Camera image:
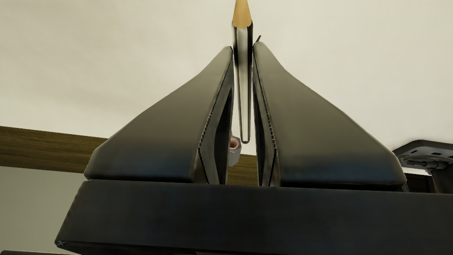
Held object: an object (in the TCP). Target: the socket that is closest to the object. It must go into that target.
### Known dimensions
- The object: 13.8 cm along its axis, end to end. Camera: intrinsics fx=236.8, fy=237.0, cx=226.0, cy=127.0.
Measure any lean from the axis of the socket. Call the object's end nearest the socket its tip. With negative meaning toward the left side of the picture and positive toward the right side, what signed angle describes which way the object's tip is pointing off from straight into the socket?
+6°

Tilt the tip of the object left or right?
Left

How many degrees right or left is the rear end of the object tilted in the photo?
6° left.

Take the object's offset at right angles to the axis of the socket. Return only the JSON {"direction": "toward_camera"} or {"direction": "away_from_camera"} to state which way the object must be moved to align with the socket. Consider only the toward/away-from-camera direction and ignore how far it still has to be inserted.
{"direction": "toward_camera"}

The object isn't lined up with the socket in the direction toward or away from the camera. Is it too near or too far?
Too far

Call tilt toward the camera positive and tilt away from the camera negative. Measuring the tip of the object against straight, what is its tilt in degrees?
-7°

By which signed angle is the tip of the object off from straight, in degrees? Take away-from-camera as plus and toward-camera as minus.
+7°

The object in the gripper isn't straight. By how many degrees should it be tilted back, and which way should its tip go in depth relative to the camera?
7°, tip toward the camera

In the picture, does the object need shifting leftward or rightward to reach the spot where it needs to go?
It needs shifting leftward.
